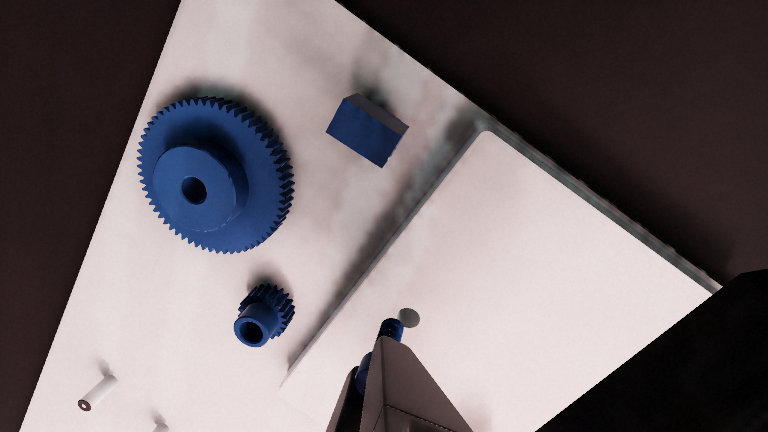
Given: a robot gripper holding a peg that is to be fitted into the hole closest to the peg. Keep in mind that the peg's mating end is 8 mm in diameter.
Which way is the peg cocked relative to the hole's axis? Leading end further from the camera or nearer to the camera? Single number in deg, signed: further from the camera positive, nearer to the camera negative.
0
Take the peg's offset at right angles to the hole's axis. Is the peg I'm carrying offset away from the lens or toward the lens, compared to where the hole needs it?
It's offset toward the lens.
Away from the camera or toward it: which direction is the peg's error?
Toward the camera.
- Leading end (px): (392, 327)
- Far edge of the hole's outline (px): (405, 327)
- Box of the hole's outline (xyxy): [396, 308, 419, 327]
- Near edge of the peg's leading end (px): (394, 317)
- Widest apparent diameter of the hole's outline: 23 px
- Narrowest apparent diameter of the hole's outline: 19 px
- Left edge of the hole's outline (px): (397, 314)
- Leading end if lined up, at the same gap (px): (401, 345)
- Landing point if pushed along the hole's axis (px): (400, 300)
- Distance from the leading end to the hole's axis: 8.1 mm
